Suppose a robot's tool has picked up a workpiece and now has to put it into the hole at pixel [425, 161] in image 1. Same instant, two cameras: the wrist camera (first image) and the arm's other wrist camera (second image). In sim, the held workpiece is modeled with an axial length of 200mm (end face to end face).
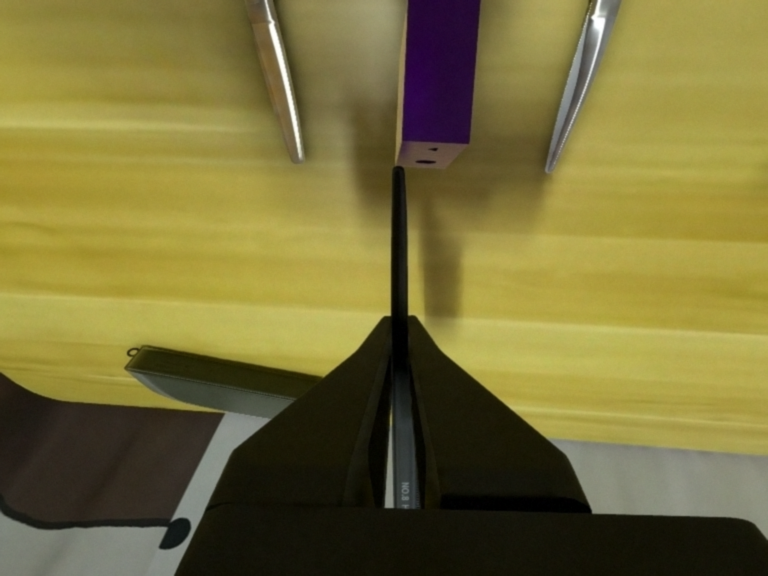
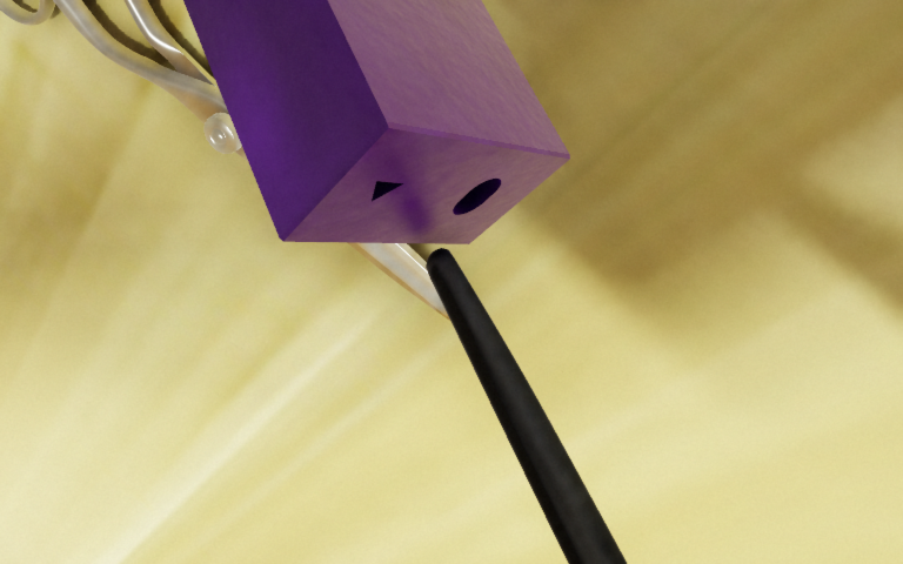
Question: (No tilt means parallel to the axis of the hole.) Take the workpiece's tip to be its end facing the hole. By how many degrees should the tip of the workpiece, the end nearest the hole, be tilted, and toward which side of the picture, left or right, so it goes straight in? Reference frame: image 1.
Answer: 3° to the right

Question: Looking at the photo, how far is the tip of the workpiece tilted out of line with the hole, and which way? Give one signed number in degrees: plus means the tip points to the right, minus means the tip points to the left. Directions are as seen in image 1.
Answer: -3°

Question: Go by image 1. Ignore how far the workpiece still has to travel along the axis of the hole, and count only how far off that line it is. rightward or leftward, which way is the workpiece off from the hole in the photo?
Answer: leftward

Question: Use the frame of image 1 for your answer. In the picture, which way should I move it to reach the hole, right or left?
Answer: right
